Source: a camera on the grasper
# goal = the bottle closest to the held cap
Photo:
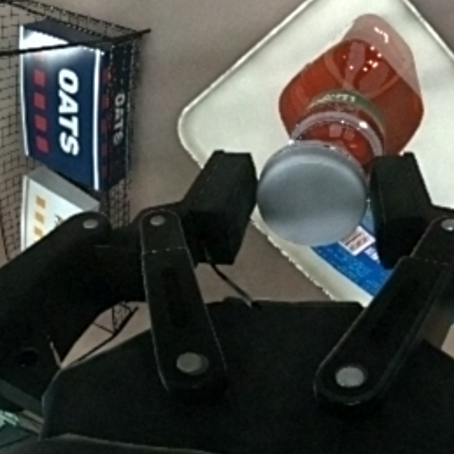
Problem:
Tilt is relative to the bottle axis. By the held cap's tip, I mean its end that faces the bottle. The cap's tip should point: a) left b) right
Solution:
b
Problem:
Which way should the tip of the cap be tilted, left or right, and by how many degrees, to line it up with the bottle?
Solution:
Right, 7.0 degrees
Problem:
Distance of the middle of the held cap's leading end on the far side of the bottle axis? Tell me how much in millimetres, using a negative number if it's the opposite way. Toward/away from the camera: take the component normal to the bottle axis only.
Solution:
2.3
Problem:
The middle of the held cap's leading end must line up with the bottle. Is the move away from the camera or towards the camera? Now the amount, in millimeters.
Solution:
towards, 2.3 mm
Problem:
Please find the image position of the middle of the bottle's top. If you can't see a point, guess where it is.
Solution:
[329, 170]
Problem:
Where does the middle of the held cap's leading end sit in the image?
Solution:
[313, 188]
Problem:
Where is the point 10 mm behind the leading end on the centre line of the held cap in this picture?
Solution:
[311, 202]
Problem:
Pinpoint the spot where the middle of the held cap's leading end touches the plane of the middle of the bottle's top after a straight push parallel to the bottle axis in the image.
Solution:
[319, 171]
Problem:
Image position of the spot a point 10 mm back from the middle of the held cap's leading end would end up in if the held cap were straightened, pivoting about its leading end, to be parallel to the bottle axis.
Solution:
[308, 201]
